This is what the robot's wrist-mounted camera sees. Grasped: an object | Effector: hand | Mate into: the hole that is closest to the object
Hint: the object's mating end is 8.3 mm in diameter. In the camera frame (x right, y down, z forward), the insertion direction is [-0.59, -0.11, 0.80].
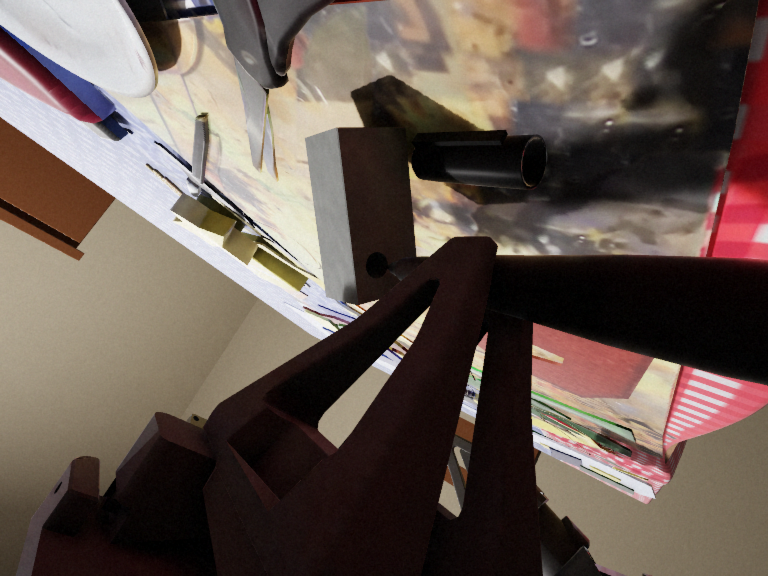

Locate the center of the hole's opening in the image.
(377, 265)

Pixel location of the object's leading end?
(387, 266)

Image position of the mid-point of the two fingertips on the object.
(493, 257)

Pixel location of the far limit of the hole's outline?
(387, 266)

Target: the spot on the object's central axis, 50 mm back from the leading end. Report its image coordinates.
(486, 281)

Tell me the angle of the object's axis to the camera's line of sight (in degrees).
30°

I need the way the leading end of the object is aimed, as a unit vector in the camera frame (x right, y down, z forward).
[-0.49, -0.11, 0.87]

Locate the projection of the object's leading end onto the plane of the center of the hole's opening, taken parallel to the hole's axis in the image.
(383, 266)

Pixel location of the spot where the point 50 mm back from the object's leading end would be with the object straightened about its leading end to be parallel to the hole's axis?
(503, 281)

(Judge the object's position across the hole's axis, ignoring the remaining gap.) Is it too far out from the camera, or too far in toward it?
Too far out from the camera, 3 mm.

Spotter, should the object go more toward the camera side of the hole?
Yes

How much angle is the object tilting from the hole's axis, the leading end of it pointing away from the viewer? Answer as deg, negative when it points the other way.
7

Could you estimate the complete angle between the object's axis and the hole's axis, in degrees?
7°
